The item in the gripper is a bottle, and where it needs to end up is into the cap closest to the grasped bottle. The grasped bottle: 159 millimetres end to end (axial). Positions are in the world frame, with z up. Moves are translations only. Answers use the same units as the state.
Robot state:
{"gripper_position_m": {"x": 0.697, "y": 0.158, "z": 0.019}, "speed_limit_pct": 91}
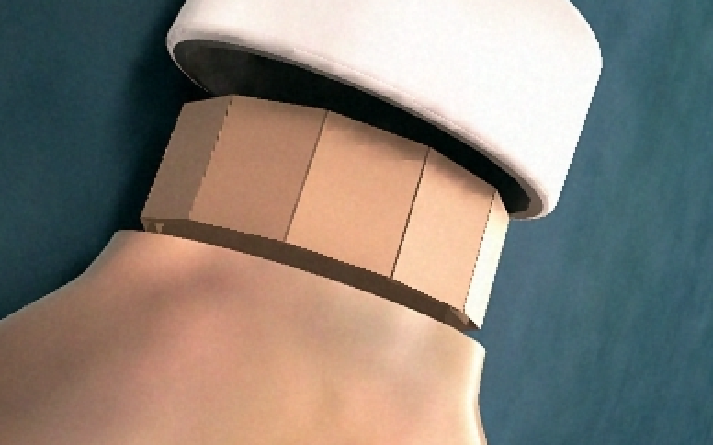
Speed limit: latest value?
91%
